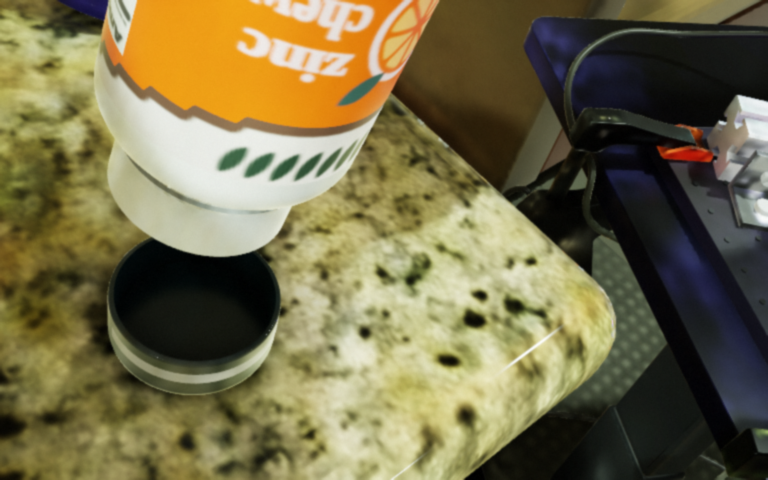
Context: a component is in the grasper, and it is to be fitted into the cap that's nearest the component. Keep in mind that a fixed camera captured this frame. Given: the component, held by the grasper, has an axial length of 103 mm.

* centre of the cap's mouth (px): [196, 292]
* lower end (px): [200, 186]
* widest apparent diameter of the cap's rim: 162 px
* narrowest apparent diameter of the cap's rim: 128 px
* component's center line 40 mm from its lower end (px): [259, 30]
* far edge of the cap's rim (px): [202, 231]
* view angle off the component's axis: 47°
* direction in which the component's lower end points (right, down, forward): [-0.39, 0.64, 0.66]
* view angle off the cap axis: 36°

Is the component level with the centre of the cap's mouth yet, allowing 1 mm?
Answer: no
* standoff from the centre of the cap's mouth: 37 mm
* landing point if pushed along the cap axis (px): [189, 292]

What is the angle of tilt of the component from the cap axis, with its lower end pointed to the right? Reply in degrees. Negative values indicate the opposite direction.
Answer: -11

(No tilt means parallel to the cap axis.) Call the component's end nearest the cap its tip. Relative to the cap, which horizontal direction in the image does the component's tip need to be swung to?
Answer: Right

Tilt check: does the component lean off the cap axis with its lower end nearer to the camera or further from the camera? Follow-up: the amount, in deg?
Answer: nearer, 3°

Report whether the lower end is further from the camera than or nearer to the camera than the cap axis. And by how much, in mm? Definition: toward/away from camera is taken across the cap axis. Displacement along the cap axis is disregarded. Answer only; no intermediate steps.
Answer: 0 mm

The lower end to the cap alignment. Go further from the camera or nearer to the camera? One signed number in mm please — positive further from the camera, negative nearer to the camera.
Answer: 0

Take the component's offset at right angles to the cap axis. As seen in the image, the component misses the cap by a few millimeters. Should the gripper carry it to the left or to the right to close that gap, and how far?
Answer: To the right, 2 mm

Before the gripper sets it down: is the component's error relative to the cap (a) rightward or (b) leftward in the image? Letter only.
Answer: b
